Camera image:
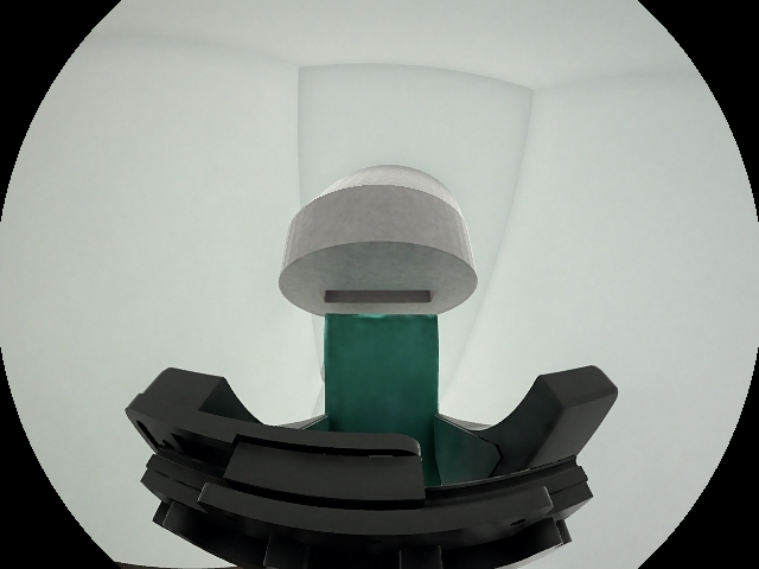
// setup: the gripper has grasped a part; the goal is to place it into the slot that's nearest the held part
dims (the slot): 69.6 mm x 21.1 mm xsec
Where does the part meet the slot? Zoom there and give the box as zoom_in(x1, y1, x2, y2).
zoom_in(250, 250, 500, 500)
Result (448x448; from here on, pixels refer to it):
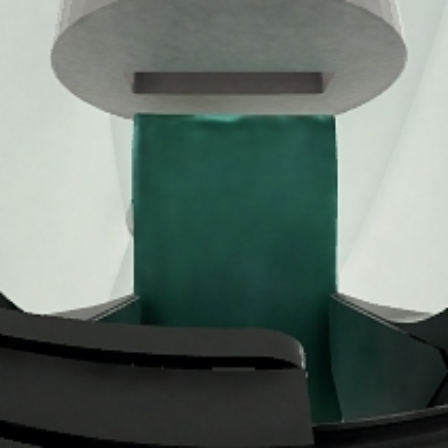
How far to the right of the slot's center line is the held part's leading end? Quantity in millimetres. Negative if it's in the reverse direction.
+2
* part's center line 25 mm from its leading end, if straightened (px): (235, 192)
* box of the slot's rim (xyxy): [122, 71, 336, 94]
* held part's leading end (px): (234, 122)
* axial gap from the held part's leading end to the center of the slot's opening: 11 mm
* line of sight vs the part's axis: 73.6°
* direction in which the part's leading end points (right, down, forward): [0.00, -0.92, 0.40]
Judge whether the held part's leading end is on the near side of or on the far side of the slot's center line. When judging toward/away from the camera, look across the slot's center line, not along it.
far side
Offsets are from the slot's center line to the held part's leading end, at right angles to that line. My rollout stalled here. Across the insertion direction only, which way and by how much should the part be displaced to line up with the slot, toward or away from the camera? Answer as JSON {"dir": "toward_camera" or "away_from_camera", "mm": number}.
{"dir": "toward_camera", "mm": 10}
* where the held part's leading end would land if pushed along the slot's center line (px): (233, 94)
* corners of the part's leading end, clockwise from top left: (133, 112), (335, 113), (323, 129), (142, 128)
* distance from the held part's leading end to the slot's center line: 11 mm
